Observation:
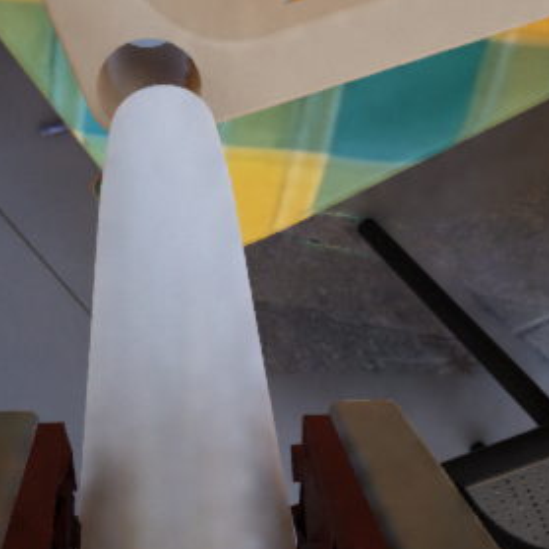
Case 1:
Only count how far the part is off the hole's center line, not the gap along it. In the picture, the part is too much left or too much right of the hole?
Too much right
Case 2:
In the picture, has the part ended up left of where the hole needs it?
No
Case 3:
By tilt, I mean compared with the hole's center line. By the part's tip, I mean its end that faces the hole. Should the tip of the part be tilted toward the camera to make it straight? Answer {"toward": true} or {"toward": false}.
{"toward": true}
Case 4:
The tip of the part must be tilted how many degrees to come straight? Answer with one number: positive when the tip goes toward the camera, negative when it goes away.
+2°
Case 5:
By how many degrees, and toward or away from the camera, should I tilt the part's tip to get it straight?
2 degrees, toward the camera.
